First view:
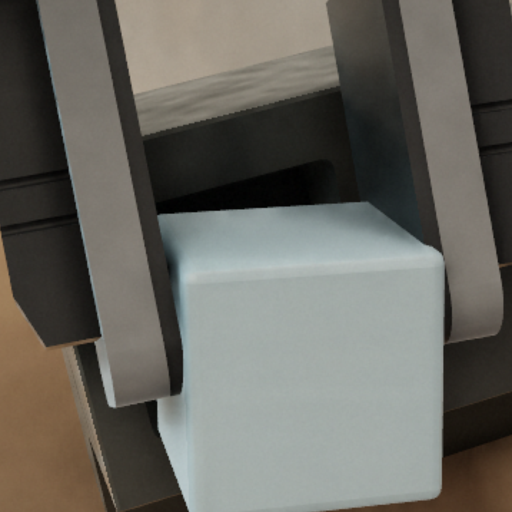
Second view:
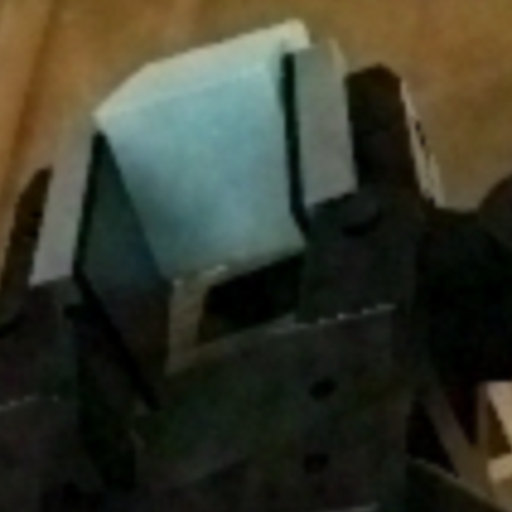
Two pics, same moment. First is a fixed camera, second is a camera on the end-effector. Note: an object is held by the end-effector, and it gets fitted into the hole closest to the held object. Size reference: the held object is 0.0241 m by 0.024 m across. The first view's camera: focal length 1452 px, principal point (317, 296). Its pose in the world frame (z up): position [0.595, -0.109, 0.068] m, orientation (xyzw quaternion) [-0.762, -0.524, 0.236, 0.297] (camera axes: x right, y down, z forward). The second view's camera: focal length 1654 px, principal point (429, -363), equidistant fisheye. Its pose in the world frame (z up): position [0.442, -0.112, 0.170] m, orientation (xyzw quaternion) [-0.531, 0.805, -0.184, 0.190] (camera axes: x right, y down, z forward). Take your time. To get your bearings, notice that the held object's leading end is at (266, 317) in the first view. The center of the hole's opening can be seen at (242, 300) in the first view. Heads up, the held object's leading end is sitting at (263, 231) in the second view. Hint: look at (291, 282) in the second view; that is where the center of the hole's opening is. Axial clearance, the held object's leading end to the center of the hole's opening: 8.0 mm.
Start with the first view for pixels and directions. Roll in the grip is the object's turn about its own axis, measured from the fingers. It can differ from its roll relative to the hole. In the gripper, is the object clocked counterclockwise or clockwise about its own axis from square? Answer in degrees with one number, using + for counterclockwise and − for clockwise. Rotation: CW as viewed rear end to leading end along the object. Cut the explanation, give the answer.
-6.0

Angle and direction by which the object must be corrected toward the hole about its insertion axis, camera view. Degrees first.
11.0° counterclockwise

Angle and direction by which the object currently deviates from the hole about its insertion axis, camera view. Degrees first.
11.0° clockwise

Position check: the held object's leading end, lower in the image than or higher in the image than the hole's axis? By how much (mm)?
Higher, 0.3 mm

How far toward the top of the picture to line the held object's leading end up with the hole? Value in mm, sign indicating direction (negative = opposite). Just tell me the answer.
-0.3

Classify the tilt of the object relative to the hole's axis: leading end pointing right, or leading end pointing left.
Right

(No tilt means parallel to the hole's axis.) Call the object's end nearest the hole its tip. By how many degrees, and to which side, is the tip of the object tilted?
2.9° to the right

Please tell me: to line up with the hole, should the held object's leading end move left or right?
Left

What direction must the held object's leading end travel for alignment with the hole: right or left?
Left

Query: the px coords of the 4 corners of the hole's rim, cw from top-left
(98, 218), (331, 156), (374, 375), (155, 441)

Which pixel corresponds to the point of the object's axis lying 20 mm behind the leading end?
(309, 377)

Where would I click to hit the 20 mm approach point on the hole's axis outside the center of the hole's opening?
(290, 356)

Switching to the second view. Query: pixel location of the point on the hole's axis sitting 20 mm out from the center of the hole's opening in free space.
(232, 147)

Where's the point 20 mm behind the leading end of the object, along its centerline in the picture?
(210, 92)

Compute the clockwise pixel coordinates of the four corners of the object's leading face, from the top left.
(202, 223), (362, 179), (333, 240), (156, 286)

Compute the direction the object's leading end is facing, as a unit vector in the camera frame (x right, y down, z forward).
[0.33, 0.94, -0.04]

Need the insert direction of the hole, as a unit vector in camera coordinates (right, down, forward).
[0.37, 0.93, -0.06]

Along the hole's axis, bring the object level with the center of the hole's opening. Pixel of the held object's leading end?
(287, 285)

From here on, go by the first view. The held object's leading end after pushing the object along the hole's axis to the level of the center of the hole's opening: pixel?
(248, 297)
